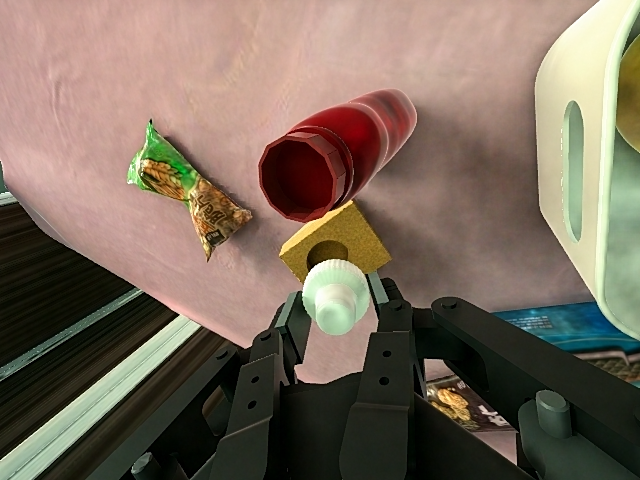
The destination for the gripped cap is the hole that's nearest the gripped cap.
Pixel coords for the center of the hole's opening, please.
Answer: (329, 262)
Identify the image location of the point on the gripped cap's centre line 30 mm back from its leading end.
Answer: (335, 315)
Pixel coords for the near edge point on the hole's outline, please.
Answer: (324, 240)
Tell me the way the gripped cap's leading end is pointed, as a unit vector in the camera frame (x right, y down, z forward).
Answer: [0.07, -0.26, 0.96]
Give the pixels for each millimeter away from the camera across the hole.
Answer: 1.0
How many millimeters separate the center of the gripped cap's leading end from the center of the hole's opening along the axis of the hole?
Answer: 66.9 mm
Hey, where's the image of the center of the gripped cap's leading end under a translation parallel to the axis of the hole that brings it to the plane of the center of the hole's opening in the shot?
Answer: (327, 254)
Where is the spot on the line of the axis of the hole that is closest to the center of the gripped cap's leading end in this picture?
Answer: (337, 299)
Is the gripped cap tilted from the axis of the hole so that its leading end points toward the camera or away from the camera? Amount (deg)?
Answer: Away, 2°
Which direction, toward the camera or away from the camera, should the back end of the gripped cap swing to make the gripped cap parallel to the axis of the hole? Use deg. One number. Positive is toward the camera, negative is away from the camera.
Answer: -2
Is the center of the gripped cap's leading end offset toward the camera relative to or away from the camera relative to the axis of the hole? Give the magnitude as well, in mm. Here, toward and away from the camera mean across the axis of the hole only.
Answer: Toward, 7.8 mm
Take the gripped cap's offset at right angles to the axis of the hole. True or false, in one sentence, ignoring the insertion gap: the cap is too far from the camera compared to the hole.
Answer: False, it is not too far from the camera.
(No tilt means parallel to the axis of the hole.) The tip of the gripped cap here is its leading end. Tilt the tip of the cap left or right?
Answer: Left
